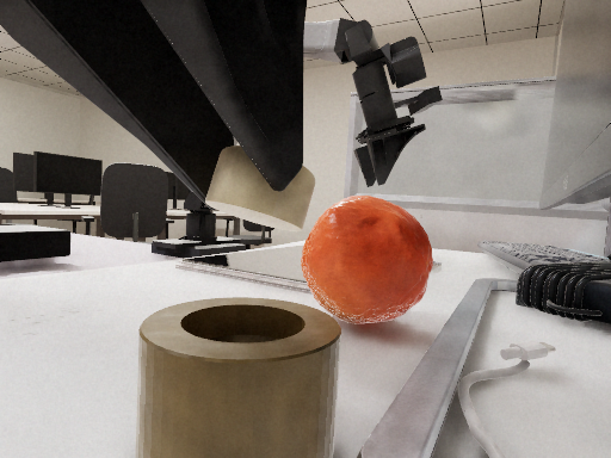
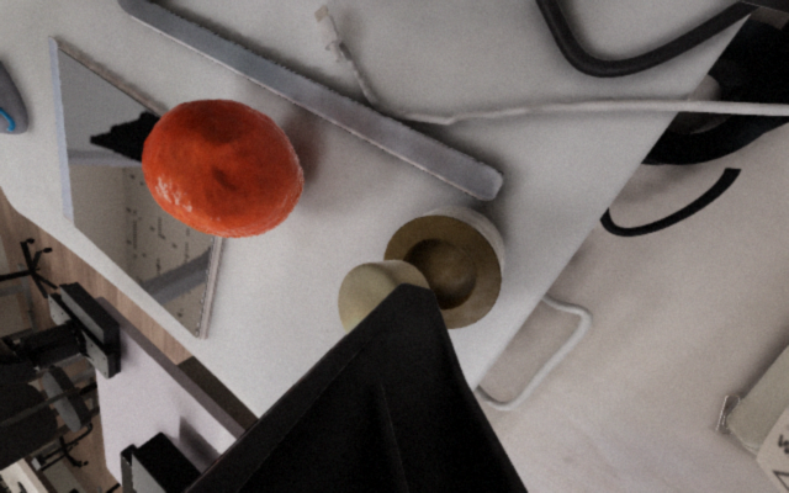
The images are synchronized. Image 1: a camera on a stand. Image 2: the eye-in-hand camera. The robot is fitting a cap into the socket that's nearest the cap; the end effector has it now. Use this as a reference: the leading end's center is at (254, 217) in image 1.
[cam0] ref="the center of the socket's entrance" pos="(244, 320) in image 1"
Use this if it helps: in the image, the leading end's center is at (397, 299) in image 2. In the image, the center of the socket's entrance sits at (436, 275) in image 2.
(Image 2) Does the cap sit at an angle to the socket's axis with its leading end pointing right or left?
Right
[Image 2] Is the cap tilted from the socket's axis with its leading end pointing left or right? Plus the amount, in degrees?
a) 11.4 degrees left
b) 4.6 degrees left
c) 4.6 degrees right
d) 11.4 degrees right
d
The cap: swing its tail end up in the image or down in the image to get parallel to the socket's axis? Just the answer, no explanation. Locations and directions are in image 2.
Down
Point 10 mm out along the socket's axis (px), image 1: (246, 286)
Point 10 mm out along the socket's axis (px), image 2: (430, 283)
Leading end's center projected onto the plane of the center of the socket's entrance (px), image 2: (421, 273)
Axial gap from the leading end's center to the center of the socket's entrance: 29.5 mm
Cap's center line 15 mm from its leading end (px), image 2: (371, 308)
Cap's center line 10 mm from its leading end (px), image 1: (263, 186)
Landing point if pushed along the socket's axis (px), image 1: (249, 313)
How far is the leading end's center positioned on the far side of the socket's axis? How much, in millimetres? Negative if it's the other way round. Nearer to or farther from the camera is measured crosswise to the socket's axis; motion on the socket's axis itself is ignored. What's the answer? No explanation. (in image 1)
+7.0
